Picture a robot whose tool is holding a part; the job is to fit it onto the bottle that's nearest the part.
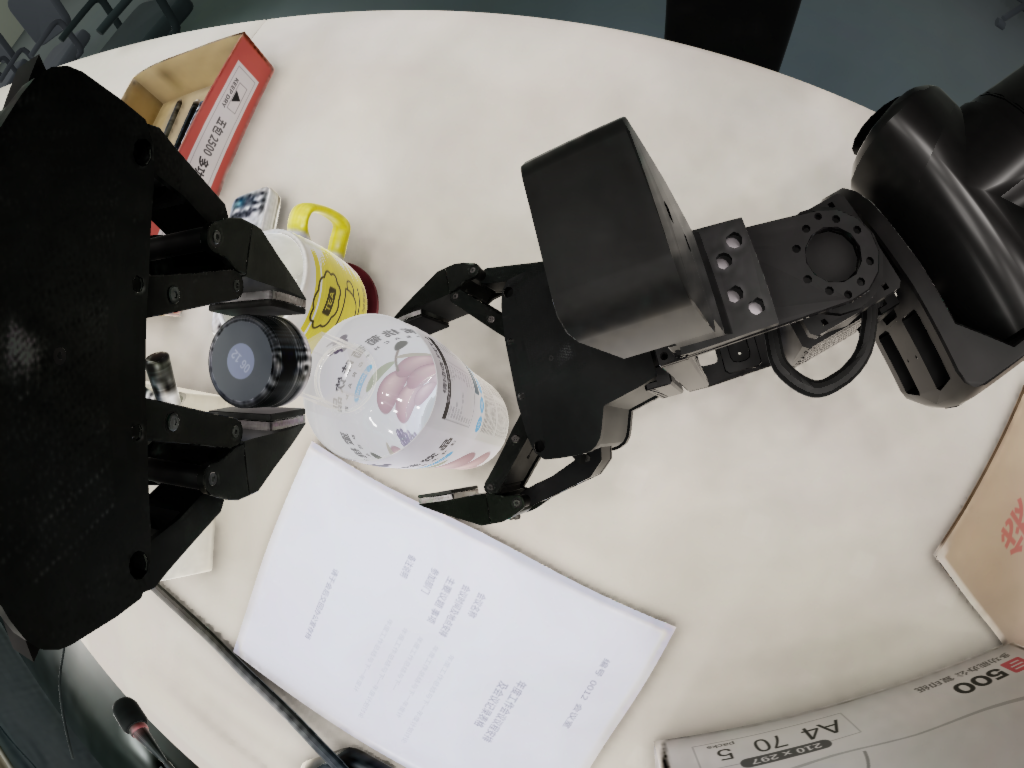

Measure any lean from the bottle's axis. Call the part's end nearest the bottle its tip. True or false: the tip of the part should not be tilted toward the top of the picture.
True

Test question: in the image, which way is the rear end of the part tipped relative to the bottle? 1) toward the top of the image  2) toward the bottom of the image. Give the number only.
2

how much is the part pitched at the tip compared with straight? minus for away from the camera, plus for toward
-8°

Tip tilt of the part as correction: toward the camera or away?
As correction, the tip should be tilted 8° toward the camera.

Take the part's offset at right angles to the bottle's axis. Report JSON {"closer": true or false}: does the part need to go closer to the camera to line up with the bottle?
{"closer": true}
